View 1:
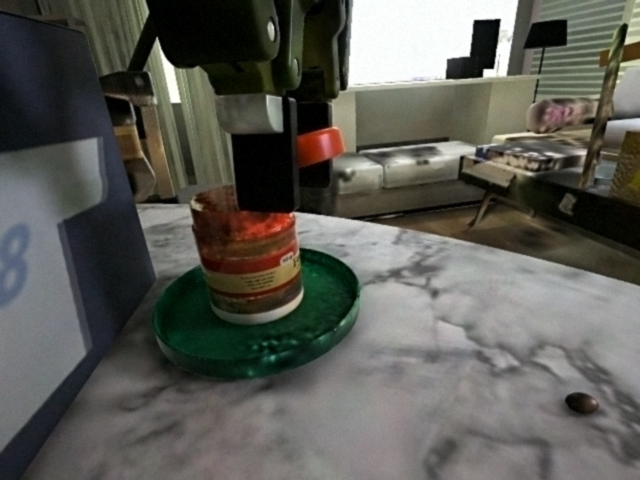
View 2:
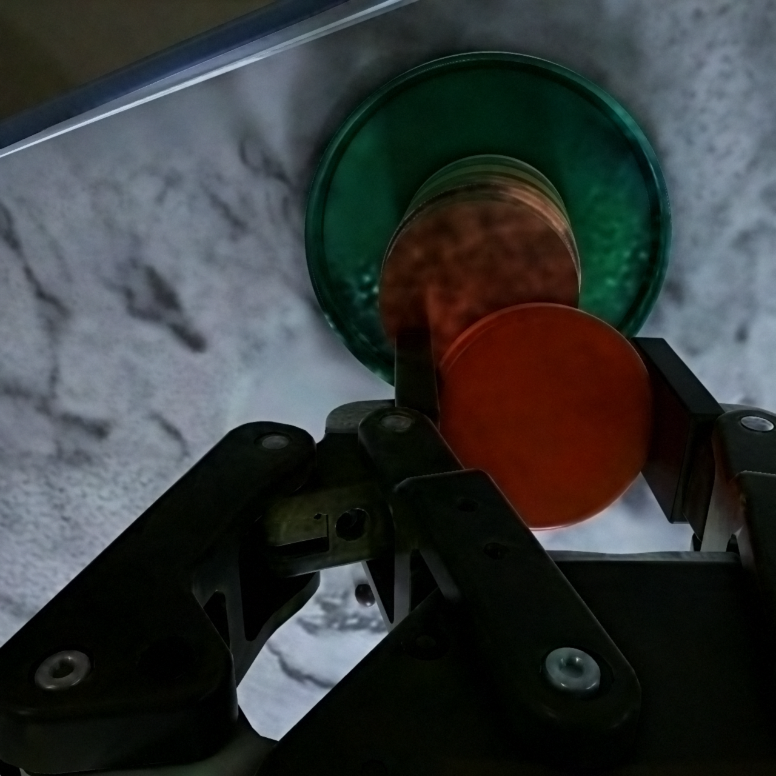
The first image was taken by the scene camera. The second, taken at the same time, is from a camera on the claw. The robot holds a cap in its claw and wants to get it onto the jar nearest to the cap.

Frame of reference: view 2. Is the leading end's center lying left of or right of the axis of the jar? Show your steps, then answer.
Leading end at (534, 411), jar at (476, 300)
Gap along the axis ≈ 8.8 mm
Pushed straight on, it lands at (531, 392)
Its miss has a component of 47.7 px right
Scale that way ≈ 4.98 px/mm
Offset = 47.7 / 4.98 = 9.6 mm
Final answer: right

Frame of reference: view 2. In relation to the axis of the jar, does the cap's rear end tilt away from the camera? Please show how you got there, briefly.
Leading end at (534, 411)
10 mm back along its center line: (543, 423)
If it were straight, that would be at (537, 436)
The difference has a component of 11.2 px towards the camera
At about 4.74 px/mm, that's 11.2 / 4.74 = 2.4 mm
Its rear end leans asin(2.4 / 10) = 14° that way, so its leading end points away from the camera
Final answer: no

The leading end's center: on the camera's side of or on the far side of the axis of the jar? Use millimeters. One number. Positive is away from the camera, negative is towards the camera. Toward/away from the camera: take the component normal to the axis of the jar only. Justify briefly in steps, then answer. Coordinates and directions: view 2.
View 2: leading end at (534, 411), jar at (476, 300)
View 1: leading end at (294, 166), jar at (239, 195)
Let g be the gap along the axis, d the offset away from view 2's camera, and s the offset to the right in view 2
s ≈ 9.6 mm
In view 2 it looks 21.9 mm out along the axis: 0.33 g + 0.94 d - 0.08 s = 21.9
In view 1 it looks 8.8 mm out along the axis: 0.96 g - 0.1 d + 0.26 s = 8.8
Solving: g = 8.8 mm, d = 21.0 mm
Final answer: 21.0

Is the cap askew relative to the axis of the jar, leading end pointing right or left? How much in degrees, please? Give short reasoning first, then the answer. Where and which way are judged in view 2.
Leading end at (534, 411)
10 mm back along its center line: (543, 423)
If it were straight, that would be at (537, 436)
The difference has a component of 6.7 px right
At about 5.46 px/mm, that's 6.7 / 5.46 = 1.2 mm
Its rear end leans asin(1.2 / 10) = 7° that way, so its leading end points left
Final answer: left, 7 degrees

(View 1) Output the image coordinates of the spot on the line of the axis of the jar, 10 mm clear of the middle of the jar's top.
(235, 170)

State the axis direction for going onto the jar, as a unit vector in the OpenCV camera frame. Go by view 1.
[0.05, 0.91, 0.41]

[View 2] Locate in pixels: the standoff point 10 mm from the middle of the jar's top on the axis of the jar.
(476, 318)

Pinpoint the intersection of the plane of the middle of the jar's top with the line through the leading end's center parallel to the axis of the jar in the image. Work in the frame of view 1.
(295, 187)

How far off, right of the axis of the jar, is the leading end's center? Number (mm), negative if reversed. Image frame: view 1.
22.9

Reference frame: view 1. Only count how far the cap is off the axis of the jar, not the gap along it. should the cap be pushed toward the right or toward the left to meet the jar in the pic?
toward the left
